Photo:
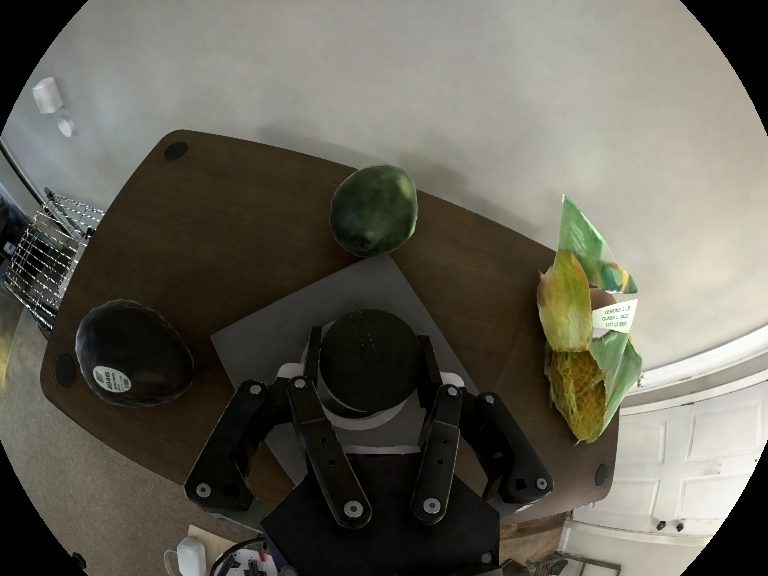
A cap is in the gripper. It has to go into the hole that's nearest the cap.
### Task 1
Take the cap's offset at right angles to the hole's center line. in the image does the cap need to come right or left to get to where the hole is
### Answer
left

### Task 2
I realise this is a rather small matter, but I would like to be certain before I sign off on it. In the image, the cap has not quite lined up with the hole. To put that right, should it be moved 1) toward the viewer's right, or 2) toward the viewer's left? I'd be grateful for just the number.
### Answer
2

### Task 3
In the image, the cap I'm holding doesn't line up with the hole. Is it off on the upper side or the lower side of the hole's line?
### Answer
upper

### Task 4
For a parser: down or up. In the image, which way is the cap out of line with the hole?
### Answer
up

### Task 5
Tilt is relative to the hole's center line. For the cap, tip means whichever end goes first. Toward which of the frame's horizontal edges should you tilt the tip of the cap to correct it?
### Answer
Toward the top edge

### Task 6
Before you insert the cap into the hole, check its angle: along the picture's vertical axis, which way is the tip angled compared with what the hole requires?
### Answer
Down

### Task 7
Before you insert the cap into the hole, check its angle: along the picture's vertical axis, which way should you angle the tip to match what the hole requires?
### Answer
Up

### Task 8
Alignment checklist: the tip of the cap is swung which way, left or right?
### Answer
right

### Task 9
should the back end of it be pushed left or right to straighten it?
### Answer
right
